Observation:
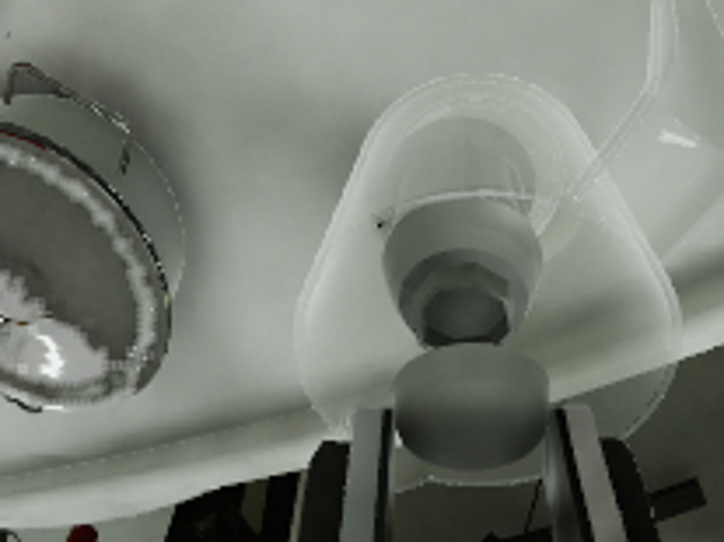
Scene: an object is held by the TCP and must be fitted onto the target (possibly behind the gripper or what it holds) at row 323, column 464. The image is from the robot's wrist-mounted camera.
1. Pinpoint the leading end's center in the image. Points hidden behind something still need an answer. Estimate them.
(470, 394)
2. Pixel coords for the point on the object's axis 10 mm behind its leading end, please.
(472, 437)
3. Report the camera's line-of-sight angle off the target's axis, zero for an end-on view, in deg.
37
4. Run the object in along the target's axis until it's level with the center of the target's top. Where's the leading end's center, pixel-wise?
(467, 304)
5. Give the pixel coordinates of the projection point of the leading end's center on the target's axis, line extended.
(466, 414)
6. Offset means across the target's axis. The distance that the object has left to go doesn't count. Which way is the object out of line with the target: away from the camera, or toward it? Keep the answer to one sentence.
It is out of line toward the camera.
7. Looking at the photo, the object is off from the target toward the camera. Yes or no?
Yes
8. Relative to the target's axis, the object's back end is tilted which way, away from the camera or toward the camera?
Away
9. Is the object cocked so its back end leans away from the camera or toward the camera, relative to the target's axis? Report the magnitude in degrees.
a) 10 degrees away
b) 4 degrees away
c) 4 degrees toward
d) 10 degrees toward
a
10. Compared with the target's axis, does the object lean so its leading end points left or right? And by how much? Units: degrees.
0 degrees
